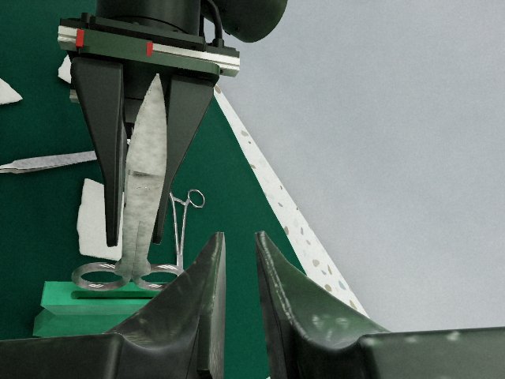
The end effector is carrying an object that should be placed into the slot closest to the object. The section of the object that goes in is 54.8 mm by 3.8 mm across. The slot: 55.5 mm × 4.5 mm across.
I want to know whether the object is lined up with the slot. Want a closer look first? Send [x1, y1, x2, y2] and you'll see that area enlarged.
[0, 10, 310, 320]
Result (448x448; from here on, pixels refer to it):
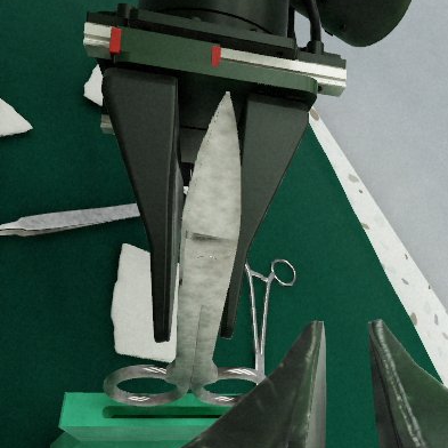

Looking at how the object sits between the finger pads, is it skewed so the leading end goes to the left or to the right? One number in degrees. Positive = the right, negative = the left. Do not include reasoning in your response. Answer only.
-1.0

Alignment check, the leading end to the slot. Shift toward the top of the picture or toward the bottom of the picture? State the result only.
down

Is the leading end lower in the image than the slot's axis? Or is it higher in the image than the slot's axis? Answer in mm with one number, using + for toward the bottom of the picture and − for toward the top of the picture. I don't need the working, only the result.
-1.7

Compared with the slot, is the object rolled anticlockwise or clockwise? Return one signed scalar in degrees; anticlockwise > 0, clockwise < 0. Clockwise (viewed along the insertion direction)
1.2

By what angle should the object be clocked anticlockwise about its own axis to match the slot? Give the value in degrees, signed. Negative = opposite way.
-1.2

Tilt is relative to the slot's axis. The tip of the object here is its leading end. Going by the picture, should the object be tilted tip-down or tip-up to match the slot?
tip-up

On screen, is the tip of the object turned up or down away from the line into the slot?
down
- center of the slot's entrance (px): (181, 412)
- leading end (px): (187, 402)
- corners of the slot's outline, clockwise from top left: (103, 406), (255, 406), (255, 418), (101, 418)
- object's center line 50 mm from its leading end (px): (196, 338)
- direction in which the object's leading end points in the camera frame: [-0.30, 0.58, 0.76]
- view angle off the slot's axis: 10.1°

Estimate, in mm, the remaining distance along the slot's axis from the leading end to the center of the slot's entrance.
Unclear from nearly end-on: probably 0 to 18 mm. A look from the side would help.
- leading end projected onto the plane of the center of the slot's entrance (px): (188, 408)
